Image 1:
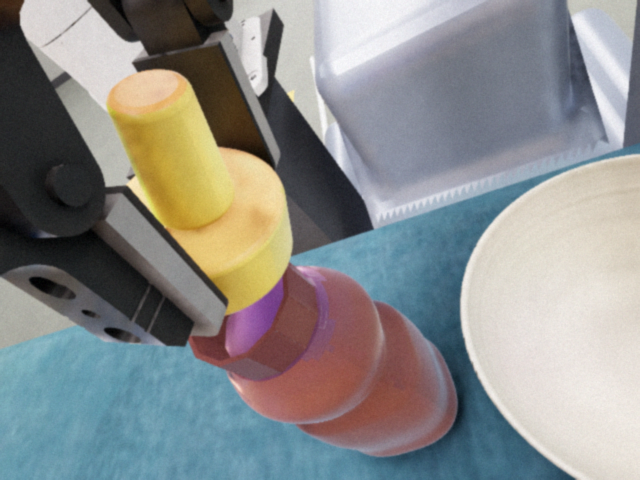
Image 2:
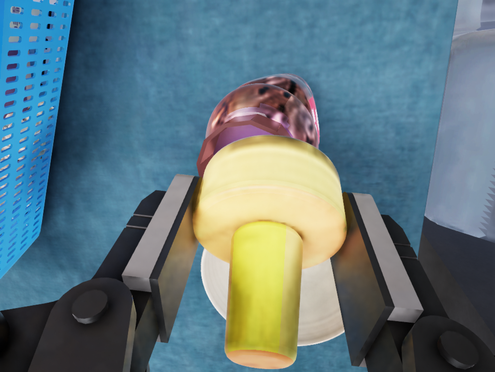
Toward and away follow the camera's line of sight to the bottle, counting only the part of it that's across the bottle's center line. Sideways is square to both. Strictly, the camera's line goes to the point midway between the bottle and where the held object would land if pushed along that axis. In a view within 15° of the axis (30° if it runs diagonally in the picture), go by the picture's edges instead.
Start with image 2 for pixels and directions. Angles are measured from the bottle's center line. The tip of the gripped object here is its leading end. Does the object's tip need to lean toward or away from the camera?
It needs to lean away from the camera.

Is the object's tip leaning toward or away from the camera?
It's leaning toward the camera.

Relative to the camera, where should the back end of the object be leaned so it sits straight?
Toward the camera

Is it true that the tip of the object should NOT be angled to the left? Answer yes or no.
yes

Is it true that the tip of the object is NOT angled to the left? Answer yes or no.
no

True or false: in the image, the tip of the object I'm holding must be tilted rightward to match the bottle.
True

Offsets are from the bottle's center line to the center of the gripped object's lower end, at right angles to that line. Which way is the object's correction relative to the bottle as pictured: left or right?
Left
